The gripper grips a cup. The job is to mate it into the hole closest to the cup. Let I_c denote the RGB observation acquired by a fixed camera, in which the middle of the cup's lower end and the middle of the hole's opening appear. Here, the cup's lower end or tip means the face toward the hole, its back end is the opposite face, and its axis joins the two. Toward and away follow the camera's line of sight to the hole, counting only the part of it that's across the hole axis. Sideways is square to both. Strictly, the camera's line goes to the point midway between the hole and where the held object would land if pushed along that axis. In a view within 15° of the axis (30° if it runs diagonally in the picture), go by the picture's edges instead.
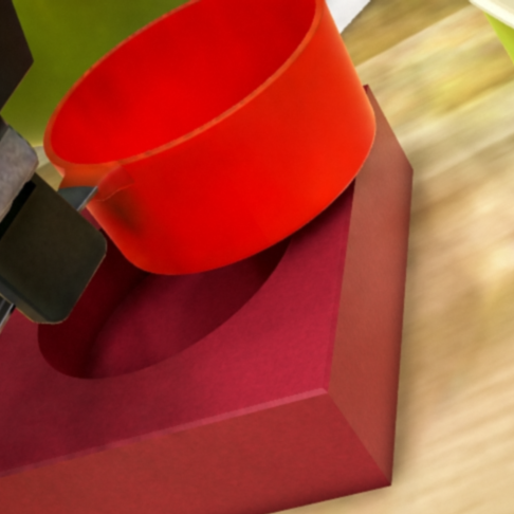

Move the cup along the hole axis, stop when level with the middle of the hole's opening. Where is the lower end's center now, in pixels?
(251,187)
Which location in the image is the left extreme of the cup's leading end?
(126,257)
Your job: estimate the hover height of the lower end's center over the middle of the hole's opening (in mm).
2.5
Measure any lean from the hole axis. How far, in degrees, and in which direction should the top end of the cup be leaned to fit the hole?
2° to the left
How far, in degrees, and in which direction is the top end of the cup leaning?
2° to the right
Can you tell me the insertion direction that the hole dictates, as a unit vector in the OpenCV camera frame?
[0.46, 0.68, 0.57]
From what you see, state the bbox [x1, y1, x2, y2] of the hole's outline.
[38, 163, 297, 378]
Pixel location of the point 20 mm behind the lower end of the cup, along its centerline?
(208,115)
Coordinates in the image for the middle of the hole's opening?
(164,263)
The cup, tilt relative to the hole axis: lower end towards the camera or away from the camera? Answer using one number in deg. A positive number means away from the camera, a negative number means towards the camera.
-1
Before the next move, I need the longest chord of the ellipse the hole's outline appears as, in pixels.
303
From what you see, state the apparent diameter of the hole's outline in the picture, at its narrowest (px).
150
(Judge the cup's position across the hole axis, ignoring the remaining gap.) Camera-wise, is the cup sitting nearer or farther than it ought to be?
farther
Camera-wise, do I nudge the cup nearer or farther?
nearer
